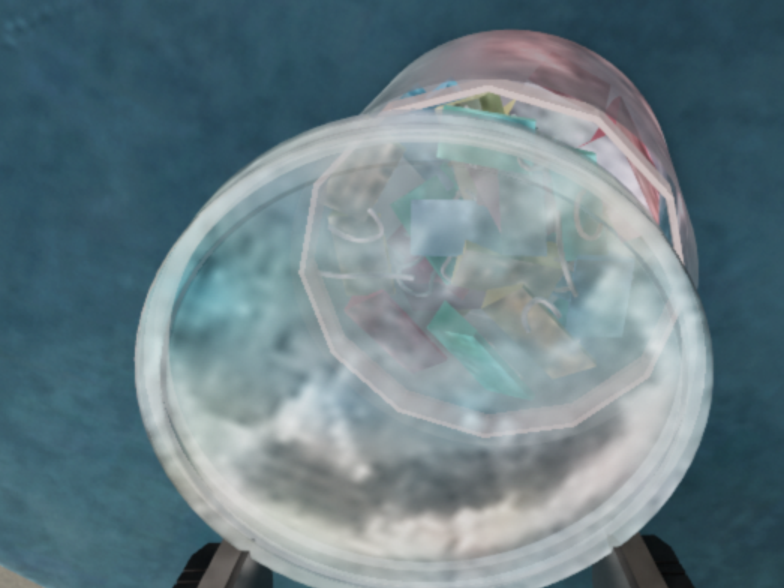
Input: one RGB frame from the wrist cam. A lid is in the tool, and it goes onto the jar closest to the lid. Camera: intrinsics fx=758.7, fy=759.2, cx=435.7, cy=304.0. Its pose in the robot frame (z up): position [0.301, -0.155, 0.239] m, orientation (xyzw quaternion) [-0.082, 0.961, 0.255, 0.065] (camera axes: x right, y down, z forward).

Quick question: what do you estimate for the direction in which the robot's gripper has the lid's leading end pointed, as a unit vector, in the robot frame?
[0.16, 0.03, -0.99]
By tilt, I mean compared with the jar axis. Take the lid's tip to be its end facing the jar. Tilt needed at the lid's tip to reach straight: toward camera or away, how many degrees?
Toward, 2.4°
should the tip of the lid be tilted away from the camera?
no
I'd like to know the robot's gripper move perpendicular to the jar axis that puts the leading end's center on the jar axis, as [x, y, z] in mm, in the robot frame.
[-7.2, 1.1, 0.0]
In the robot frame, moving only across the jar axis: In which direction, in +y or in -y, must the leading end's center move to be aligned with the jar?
+y
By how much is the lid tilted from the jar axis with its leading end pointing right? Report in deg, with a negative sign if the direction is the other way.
-8.9
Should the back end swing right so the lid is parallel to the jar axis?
no
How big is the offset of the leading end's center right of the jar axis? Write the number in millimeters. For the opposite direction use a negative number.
-7
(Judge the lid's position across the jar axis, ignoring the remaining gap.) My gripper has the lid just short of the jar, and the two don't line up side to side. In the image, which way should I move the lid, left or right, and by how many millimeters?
Right, 7 mm
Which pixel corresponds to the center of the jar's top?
(485, 283)
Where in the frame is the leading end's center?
(425, 374)
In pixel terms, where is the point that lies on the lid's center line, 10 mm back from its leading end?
(424, 405)
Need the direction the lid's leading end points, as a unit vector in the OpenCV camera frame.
[0.01, -0.48, 0.88]
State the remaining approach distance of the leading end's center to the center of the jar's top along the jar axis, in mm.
43 mm
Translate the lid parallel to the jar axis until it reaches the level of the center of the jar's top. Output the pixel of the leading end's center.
(457, 273)
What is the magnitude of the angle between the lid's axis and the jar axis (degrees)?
9.2 degrees
